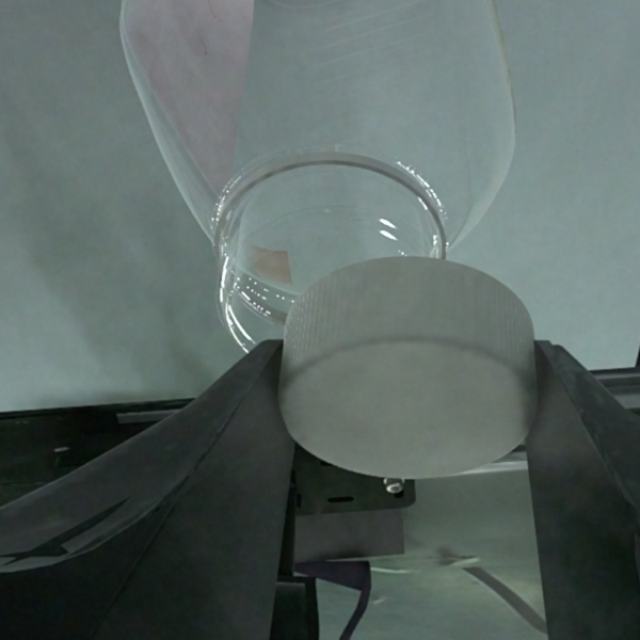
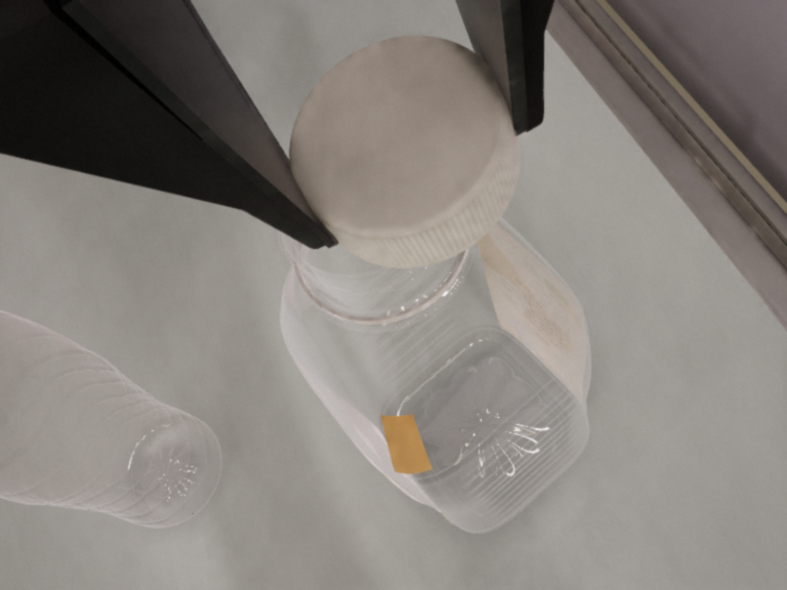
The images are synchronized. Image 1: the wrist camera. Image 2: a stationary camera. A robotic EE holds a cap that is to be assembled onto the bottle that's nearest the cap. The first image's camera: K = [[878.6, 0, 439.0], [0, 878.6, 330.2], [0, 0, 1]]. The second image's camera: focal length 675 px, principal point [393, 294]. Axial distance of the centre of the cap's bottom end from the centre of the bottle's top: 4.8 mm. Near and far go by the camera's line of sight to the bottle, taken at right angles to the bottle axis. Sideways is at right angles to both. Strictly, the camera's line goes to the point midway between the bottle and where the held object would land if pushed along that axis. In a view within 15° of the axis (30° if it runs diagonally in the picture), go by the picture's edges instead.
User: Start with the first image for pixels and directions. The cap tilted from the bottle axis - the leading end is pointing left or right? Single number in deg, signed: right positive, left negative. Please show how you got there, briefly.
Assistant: Leading end at [409, 340]
10 mm back along its center line: [408, 388]
If it were straight, that would be at [413, 385]
The difference has a component of 4.7 px left
At about 6.04 px/mm, that's 4.7 / 6.04 = 0.8 mm
Its tail end leans asin(0.8 / 10) = 5° that way, so its leading end points right
So: 5

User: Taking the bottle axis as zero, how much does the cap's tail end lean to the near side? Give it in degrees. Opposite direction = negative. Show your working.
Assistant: Leading end at [409, 340]
10 mm back along its center line: [408, 388]
If it were straight, that would be at [413, 385]
The difference has a component of 3.1 px to the far side
At about 3.84 px/mm, that's 3.1 / 3.84 = 0.8 mm
Its tail end leans asin(0.8 / 10) = 5° that way, so its leading end points to the near side
So: -5

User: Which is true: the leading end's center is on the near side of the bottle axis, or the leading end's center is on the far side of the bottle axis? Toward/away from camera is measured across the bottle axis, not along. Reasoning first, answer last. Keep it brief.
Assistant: The first image: leading end at [409, 340], bottle at [332, 314]
The second image: leading end at [414, 170], bottle at [359, 201]
Let g be the gap along the axis, d the offset away from the first image's camera, and s the offset to the right in the first image
s ≈ 13.2 mm
In the first image it looks 4.5 mm out along the axis: 0.72 g + 0.7 d - 0.04 s = 4.5
In the second image it looks 0.2 mm out along the axis: 0.59 g - 0.8 d - 0.06 s = 0.2
Solving: g = 4.8 mm, d = 2.3 mm
So: far side

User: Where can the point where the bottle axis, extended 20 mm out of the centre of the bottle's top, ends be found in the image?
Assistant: [332, 405]

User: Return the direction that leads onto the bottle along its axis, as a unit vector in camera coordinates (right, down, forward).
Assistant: [-0.08, -0.73, 0.68]

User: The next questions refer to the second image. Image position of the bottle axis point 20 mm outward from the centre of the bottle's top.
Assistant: [328, 145]

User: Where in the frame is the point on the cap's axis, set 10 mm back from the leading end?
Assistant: [400, 145]

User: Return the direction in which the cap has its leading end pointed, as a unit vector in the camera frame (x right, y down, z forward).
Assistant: [0.29, 0.30, 0.91]

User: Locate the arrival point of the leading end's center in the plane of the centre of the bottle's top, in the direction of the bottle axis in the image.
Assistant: [419, 183]

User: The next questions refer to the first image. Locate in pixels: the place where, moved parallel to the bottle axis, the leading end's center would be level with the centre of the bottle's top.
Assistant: [408, 320]

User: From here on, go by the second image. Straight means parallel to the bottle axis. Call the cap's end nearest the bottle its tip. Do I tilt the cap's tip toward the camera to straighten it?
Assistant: Yes.

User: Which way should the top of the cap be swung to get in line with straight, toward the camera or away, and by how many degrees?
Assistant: Away from the camera, 5°

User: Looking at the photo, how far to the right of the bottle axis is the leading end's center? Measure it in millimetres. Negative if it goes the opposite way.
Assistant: 13.2

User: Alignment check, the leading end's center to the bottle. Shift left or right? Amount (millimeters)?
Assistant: 13.2 mm left
